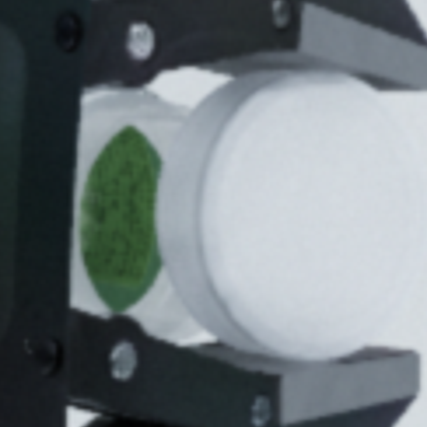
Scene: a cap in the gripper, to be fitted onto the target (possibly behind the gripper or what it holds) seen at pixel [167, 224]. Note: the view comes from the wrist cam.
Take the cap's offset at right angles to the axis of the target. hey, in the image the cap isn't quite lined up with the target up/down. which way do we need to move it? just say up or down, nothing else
down
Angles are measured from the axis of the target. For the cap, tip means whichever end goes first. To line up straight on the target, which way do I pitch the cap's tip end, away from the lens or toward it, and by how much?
Toward the lens, 8°
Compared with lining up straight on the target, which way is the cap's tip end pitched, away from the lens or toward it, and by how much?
Away from the lens, 8°
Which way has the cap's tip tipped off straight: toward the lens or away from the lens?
Away from the lens, by 8°.
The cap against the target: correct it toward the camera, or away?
toward the camera
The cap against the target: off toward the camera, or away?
away
